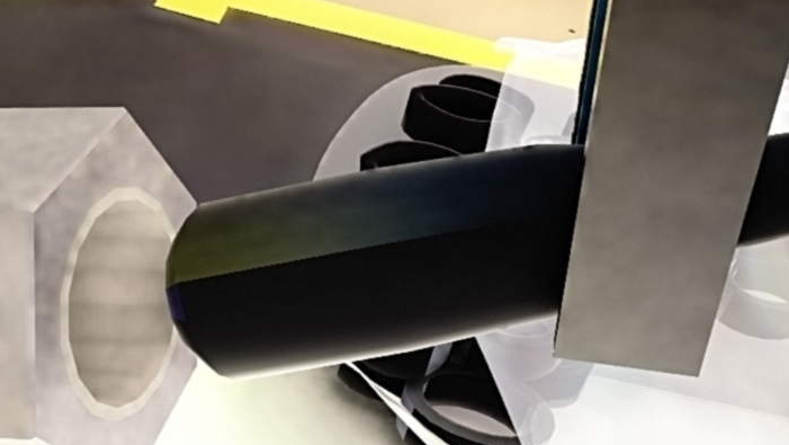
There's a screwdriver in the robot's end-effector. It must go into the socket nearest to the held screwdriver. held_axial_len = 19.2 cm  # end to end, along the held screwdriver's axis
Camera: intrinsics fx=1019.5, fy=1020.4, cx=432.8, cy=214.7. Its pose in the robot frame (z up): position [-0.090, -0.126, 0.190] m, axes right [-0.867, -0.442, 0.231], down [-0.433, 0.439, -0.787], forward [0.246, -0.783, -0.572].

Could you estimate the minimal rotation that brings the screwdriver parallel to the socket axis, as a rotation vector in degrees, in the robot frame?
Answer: [4, -13, -1]

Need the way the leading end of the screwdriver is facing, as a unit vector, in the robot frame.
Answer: [0.80, 0.27, -0.53]

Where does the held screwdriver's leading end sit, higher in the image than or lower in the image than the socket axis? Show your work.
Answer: Leading end at (203, 293), socket at (128, 301)
Gap along the axis ≈ 13.9 mm
Pushed straight in, it lands at (114, 291)
Its miss has a component of 9.8 px toward the top of the picture
Scale that way ≈ 6.74 px/mm
Offset = 9.8 / 6.74 = 1.5 mm
So: higher

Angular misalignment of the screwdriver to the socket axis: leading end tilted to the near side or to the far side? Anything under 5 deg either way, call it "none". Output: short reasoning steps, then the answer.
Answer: If it were straight, the screwdriver would be seen about 67° from end-on
It's seen about 60° from end-on
Its rear end leans 67 - 60 = 7° to the near side, so its leading end points to the far side
So: far side

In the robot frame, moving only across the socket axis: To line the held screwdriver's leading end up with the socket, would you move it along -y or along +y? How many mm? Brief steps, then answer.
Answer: Move toward the bottom of the picture ≈ 1.5 mm, along [-0.43, 0.52, -0.74]
Move to the far side ≈ 4.6 mm, along [0.04, -0.81, -0.59]
y: 1.5 × 0.52 + 4.6 × -0.81 = -2.9 mm
So: 2.9 mm -y

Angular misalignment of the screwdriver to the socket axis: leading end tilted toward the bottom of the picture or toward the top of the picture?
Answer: down

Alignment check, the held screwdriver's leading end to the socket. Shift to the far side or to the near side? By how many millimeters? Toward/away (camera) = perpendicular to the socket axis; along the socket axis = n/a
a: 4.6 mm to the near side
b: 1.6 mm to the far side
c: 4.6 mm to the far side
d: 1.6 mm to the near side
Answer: c

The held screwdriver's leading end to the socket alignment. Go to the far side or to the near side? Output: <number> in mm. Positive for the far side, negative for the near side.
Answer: +4.6

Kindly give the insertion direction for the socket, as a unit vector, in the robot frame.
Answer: [0.90, 0.28, -0.32]
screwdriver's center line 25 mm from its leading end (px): (362, 263)
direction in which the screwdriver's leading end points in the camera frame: [-0.94, 0.19, 0.29]
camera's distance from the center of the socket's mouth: 16.1 cm
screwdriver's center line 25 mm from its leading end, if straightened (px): (371, 298)
